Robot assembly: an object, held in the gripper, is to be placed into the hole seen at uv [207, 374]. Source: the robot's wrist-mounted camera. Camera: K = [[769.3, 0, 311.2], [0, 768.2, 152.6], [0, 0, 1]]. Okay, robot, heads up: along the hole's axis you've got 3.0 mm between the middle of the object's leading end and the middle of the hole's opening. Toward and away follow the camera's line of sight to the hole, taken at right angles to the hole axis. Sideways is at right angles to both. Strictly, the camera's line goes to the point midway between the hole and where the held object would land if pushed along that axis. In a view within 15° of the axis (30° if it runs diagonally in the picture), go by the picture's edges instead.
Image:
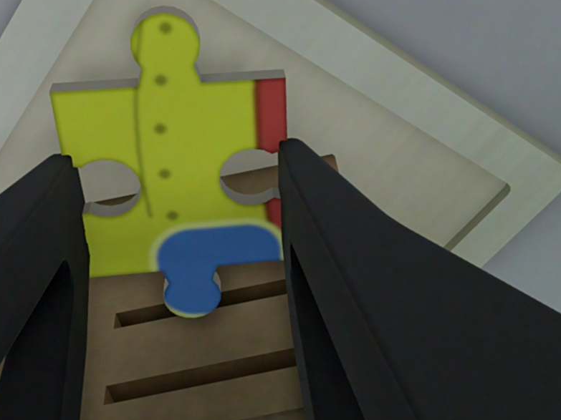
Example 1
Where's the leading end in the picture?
(194, 311)

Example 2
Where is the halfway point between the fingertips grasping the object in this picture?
(182, 184)

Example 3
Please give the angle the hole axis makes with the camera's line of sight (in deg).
42°

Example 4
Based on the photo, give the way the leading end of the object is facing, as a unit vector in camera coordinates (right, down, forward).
[0.01, 0.86, 0.51]

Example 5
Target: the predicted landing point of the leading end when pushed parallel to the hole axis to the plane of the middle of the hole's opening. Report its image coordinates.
(199, 325)

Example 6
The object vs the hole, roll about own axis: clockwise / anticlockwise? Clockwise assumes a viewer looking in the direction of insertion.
Anticlockwise

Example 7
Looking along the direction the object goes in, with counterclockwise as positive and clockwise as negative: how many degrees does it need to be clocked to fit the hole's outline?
-2°

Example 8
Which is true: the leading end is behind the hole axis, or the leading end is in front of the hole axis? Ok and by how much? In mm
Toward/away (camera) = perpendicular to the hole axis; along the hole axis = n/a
Behind, 9.7 mm

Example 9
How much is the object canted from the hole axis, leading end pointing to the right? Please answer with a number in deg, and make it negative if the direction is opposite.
-10

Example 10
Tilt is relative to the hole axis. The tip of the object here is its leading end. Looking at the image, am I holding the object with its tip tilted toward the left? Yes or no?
Yes

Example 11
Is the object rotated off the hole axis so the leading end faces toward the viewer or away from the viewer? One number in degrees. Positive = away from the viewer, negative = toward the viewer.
-1
